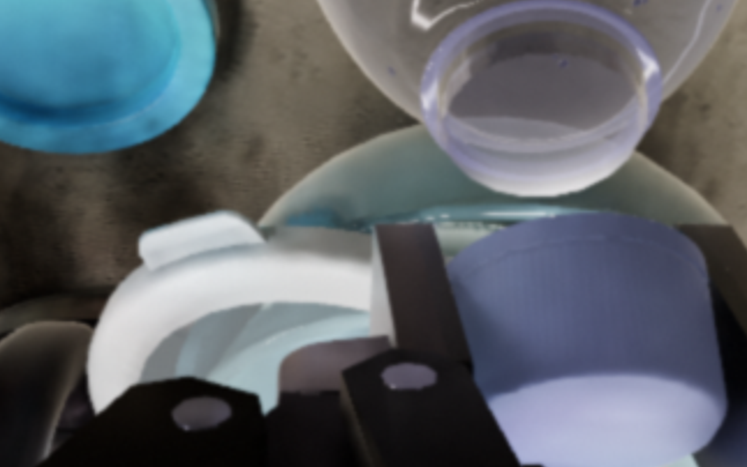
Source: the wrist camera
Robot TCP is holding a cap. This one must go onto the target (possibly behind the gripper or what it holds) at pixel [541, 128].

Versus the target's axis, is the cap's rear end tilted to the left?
no

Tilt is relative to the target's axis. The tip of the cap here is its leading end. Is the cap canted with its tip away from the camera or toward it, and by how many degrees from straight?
Tip toward the camera, 10.8°

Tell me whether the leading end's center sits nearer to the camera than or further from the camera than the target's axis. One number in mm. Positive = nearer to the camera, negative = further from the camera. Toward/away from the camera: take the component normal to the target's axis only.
-1

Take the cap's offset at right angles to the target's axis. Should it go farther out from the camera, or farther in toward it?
Farther in toward the camera, 1 mm.

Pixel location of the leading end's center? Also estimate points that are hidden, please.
[569, 282]

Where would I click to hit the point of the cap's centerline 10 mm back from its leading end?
[579, 361]

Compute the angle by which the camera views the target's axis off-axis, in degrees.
44.1

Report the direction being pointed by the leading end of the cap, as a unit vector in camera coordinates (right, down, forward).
[-0.02, -0.85, 0.53]

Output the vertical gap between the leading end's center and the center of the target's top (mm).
25

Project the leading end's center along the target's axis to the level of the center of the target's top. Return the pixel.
[556, 131]

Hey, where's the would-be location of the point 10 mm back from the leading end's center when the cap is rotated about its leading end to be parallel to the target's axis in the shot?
[576, 353]

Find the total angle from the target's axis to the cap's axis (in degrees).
10.9
